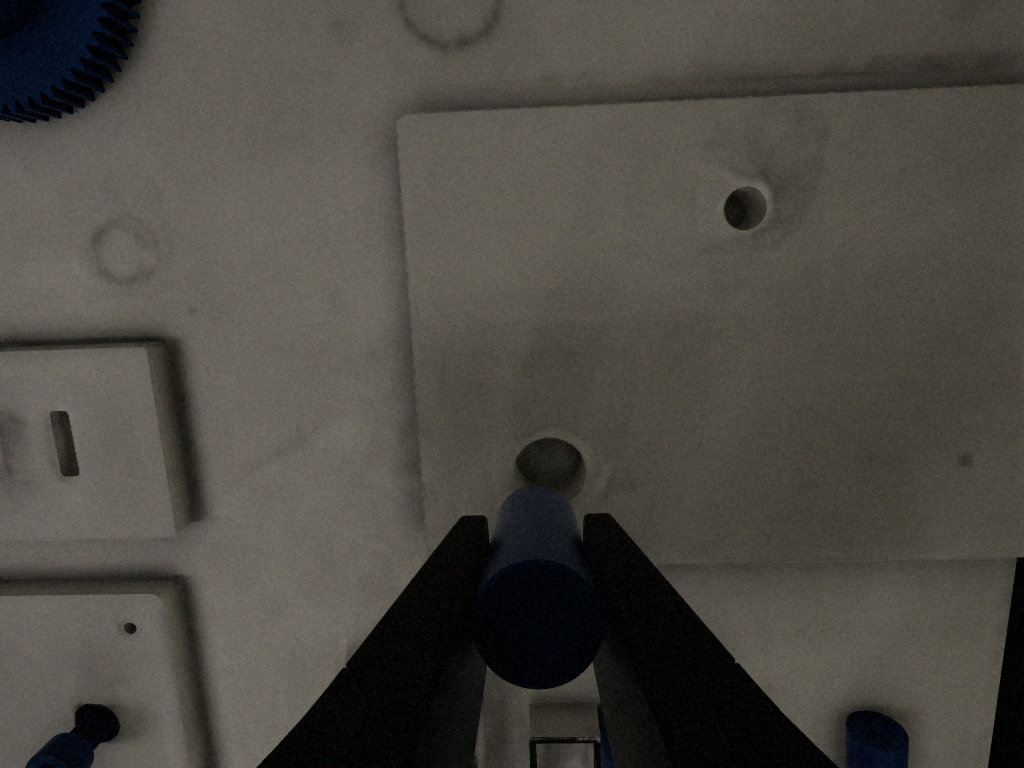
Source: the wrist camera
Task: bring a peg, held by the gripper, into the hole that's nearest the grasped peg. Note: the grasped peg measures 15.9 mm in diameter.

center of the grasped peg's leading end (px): [536, 524]
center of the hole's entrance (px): [549, 472]
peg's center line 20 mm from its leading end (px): [536, 554]
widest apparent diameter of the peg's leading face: 80 px
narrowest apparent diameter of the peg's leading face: 79 px
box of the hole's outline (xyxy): [513, 438, 586, 506]
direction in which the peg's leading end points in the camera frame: [0.04, -0.02, 1.00]
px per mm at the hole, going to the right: 4.2
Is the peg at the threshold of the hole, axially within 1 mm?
no
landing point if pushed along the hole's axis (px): [536, 479]
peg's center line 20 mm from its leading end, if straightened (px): [536, 575]
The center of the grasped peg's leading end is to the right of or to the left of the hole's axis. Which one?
left
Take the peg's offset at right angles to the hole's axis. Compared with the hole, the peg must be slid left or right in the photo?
Right
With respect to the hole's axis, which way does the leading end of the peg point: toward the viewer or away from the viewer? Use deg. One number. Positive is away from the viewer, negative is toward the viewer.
11
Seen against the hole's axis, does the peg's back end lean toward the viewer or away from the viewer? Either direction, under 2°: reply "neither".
toward
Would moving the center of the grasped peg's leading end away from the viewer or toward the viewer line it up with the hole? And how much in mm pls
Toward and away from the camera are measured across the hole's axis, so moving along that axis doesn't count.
2 mm toward
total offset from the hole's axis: 4 mm
